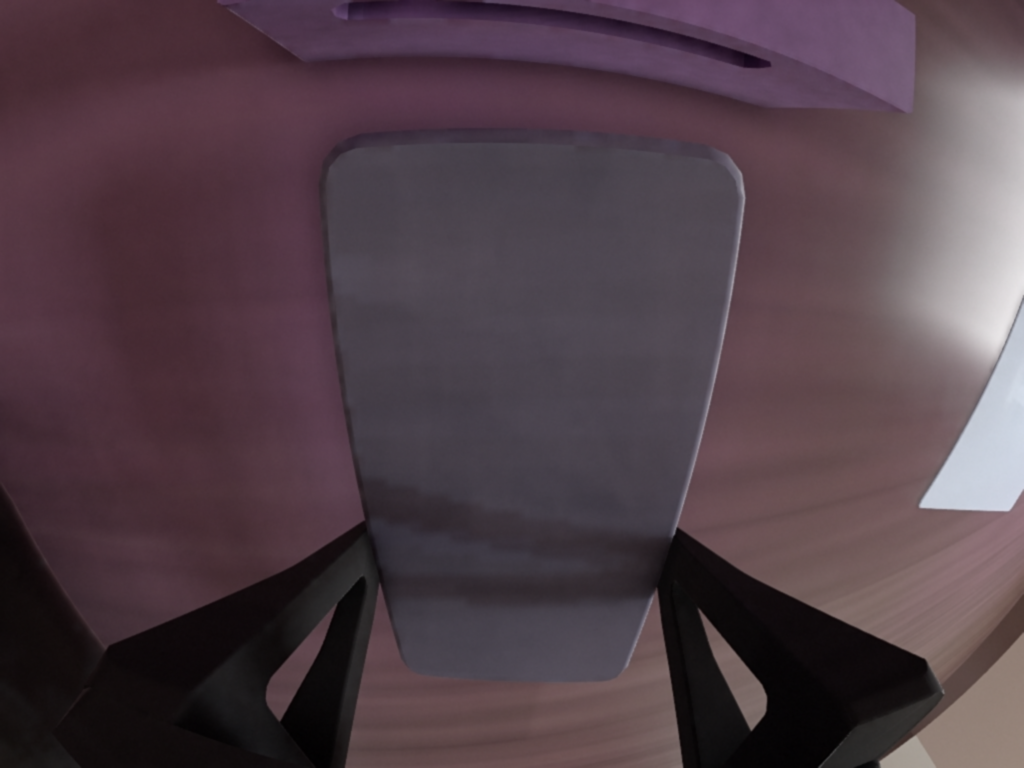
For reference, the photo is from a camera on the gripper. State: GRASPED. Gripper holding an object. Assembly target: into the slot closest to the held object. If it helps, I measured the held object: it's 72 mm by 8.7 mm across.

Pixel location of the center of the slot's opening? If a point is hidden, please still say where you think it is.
[574, 21]
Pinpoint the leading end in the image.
[534, 129]
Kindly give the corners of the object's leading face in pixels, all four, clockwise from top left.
[332, 135], [734, 148], [719, 148], [346, 136]
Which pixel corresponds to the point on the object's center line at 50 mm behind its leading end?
[525, 405]
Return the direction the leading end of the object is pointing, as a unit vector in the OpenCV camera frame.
[0.02, -0.89, -0.45]
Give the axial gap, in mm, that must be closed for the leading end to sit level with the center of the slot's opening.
18.6 mm
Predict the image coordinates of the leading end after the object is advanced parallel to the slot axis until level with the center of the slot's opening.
[540, 21]
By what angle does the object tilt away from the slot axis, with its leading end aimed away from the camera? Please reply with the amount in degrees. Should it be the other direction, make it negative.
0
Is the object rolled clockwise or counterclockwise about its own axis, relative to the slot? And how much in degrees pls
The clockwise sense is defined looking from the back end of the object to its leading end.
counterclockwise, 12 degrees
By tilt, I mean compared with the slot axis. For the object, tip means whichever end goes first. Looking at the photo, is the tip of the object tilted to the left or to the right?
To the left.
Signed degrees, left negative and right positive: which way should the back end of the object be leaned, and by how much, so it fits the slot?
-2°
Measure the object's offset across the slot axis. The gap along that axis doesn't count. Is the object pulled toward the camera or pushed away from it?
pushed
